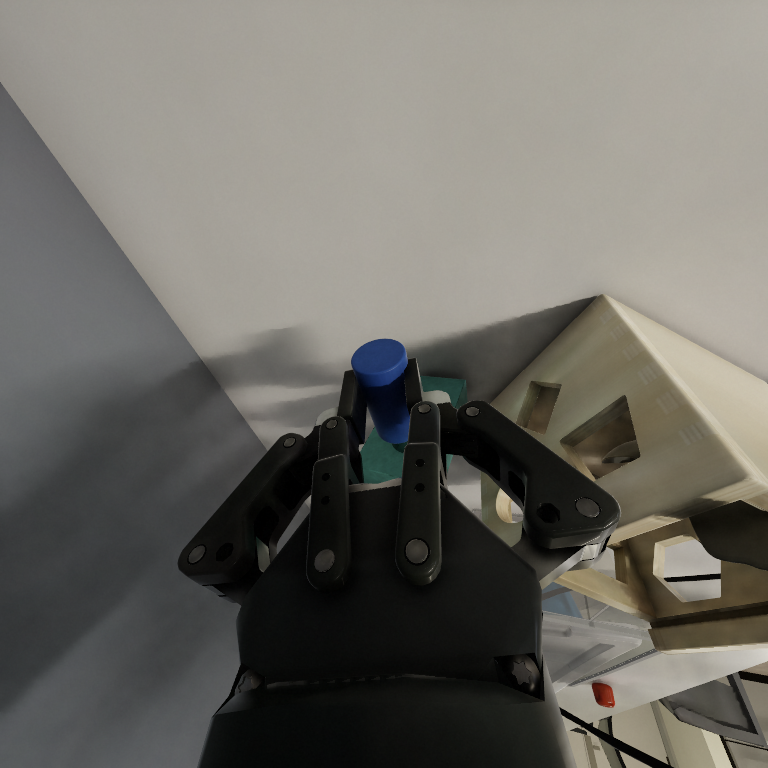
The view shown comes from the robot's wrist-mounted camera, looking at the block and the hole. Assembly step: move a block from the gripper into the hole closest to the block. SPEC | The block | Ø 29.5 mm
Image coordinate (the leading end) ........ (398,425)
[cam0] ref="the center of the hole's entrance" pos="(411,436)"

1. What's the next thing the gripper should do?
Tilt the block's back end 5° further from the camera, pivoting on its leading end. Shift the block 6.7 mm to the right and 7.0 mm further from the camera. Then guide it straight in.
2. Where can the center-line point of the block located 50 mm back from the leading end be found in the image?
(381,368)
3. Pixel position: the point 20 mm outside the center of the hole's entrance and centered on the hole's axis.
(406,417)
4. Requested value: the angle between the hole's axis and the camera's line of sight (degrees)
42°
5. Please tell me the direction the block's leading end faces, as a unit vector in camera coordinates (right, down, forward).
[0.21, 0.71, 0.67]
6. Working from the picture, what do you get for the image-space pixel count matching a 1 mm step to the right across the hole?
1.4
